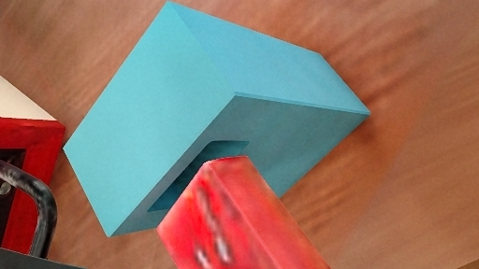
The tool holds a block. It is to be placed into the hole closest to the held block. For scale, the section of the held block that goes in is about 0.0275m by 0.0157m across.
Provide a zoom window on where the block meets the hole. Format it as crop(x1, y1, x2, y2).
crop(70, 79, 260, 269)
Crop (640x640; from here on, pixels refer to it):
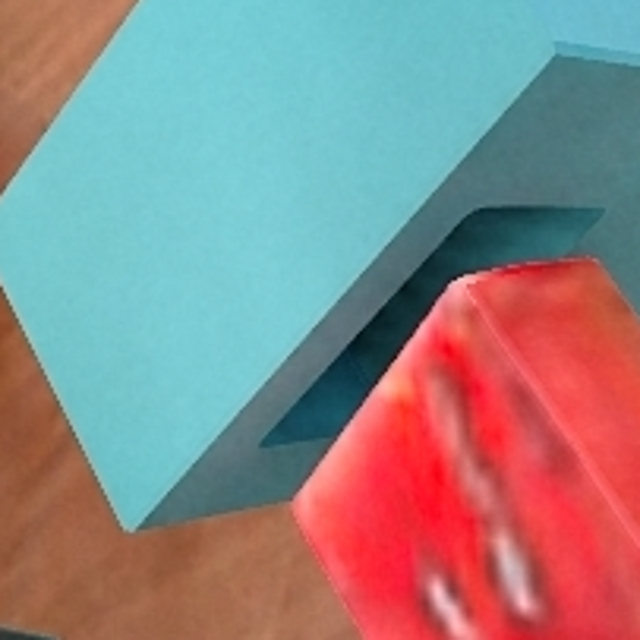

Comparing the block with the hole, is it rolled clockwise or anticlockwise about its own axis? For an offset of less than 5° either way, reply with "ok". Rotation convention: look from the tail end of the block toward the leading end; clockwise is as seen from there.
Anticlockwise

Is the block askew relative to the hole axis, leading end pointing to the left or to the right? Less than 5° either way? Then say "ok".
ok

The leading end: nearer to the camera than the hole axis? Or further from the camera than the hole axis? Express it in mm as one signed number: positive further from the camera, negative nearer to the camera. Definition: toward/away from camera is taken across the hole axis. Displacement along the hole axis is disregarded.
-0.4

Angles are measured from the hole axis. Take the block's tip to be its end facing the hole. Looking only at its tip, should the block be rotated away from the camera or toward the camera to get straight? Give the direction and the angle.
Toward the camera, 2.5°

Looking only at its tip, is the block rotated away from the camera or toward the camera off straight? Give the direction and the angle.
Away from the camera, 2.5°

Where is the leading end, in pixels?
(437, 377)

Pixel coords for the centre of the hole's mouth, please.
(433, 327)

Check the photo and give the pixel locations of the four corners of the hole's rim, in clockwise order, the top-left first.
(474, 205), (611, 207), (400, 426), (253, 449)

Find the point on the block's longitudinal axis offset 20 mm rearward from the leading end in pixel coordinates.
(579, 596)

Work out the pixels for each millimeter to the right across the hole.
13.0

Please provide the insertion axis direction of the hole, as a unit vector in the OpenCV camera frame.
[-0.53, -0.75, 0.40]

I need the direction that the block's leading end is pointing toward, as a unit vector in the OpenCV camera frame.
[-0.54, -0.72, 0.43]

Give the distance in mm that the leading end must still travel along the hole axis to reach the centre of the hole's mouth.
3.8 mm

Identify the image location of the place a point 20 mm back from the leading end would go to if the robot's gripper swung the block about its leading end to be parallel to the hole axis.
(576, 602)

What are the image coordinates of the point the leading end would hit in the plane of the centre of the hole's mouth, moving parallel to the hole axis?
(412, 338)
